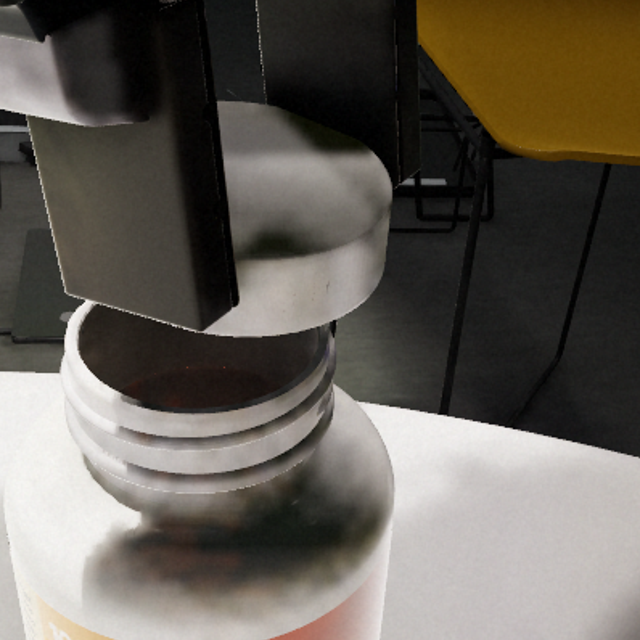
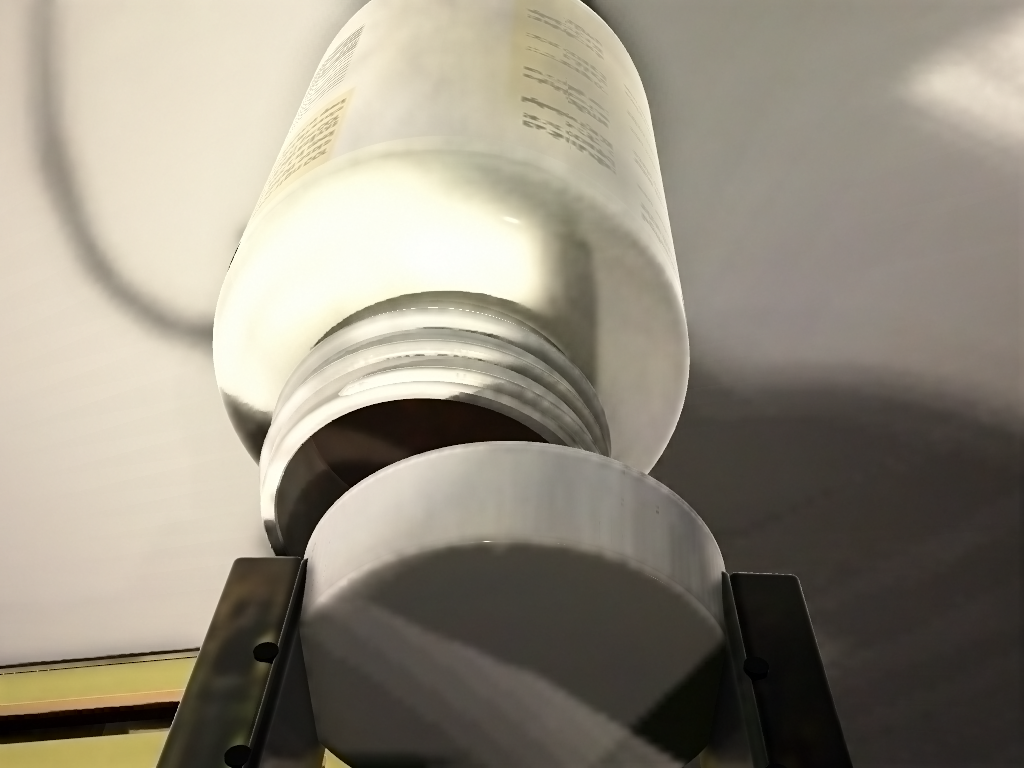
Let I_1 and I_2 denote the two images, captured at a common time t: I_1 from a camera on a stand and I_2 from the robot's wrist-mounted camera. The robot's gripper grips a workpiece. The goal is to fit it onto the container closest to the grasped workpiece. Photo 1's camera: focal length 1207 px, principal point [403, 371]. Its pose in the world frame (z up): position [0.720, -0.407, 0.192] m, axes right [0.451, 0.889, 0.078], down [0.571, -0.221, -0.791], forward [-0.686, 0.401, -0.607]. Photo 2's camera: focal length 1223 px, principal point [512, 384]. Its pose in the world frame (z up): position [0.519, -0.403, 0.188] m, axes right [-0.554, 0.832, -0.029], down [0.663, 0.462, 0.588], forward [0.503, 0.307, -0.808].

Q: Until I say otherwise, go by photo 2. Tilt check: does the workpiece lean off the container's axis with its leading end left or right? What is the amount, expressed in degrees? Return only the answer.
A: 0°

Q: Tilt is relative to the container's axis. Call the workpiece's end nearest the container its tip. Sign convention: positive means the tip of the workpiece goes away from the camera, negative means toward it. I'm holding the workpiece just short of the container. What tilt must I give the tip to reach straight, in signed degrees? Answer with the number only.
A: 4

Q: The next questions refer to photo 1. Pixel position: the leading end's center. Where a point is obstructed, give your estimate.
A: [236, 245]

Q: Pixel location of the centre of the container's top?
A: [198, 332]

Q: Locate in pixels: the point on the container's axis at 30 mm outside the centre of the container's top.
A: [191, 126]

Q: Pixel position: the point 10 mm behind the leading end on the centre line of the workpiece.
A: [240, 180]

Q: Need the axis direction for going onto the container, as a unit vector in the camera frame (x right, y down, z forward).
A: [-0.08, 0.79, 0.61]

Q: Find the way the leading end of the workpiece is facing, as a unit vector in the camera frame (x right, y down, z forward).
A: [-0.14, 0.77, 0.63]

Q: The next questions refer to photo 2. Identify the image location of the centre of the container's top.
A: [431, 523]

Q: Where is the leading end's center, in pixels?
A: [513, 594]

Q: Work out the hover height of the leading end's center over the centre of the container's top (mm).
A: 9.3

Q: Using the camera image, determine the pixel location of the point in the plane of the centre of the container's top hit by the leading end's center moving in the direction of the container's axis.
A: [516, 527]

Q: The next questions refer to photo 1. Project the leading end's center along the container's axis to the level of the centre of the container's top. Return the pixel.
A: [237, 303]
